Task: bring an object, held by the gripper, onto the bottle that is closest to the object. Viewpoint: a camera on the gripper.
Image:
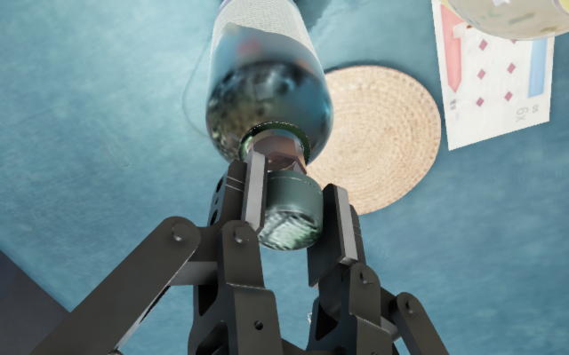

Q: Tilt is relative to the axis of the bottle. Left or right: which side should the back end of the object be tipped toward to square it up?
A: Right
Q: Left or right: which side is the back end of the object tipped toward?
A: Left
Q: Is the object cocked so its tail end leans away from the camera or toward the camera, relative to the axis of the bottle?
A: Away
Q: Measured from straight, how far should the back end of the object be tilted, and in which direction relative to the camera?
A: 12°, toward the camera
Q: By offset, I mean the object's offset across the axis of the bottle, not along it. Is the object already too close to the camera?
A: No
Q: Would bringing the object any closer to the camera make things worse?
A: No
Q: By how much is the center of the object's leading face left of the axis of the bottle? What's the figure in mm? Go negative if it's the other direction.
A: -2.4
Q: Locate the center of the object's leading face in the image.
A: (286, 194)
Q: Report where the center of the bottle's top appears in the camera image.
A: (277, 176)
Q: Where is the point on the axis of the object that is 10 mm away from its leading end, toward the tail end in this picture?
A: (284, 214)
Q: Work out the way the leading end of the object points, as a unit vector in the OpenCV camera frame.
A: [0.06, -0.75, 0.66]
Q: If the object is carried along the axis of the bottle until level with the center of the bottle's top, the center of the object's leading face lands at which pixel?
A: (284, 182)
